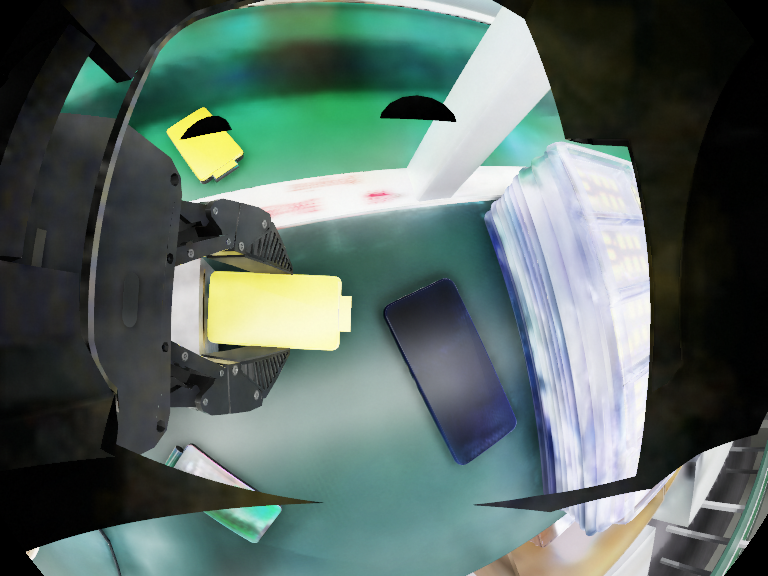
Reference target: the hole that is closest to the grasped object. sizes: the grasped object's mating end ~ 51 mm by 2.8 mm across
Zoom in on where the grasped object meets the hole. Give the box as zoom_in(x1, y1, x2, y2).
zoom_in(140, 170, 380, 410)
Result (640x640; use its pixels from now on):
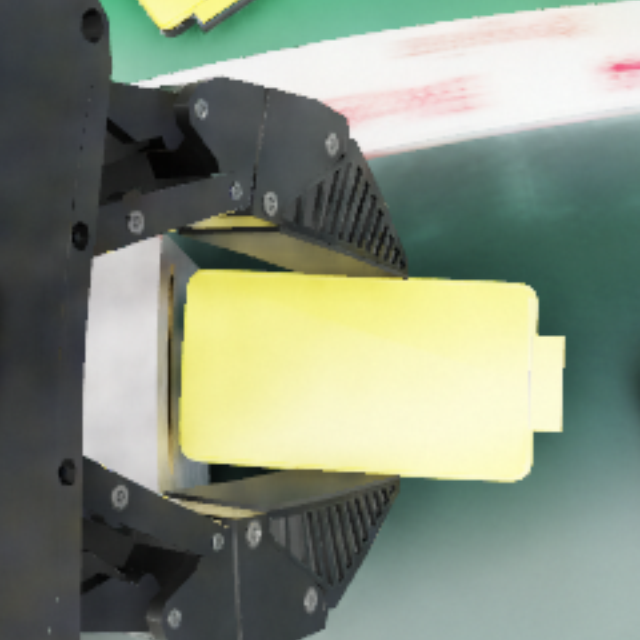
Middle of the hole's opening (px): [169, 366]
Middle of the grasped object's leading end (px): [182, 363]
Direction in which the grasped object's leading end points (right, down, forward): [-0.99, -0.05, -0.15]
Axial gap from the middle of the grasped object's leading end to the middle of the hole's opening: 5.0 mm
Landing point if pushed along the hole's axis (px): [165, 364]

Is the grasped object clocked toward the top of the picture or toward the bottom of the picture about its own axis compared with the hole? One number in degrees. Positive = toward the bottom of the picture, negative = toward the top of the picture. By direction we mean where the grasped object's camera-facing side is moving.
9

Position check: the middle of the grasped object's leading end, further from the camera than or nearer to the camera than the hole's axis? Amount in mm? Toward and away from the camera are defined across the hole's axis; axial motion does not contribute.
Hard to tell from this view: somewhere between 9.0 mm nearer and 1.0 mm further. A closer look or another angle would help.

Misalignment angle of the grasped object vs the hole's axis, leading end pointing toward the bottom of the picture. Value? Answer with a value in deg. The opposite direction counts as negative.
-6

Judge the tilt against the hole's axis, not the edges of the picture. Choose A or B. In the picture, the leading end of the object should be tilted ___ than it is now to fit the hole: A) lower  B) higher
A

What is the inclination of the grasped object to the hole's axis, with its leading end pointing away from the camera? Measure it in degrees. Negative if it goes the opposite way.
6

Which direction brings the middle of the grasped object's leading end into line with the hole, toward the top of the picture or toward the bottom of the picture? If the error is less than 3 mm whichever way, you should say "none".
none

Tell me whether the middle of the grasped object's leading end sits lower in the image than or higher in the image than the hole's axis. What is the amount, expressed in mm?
Higher, 0.4 mm
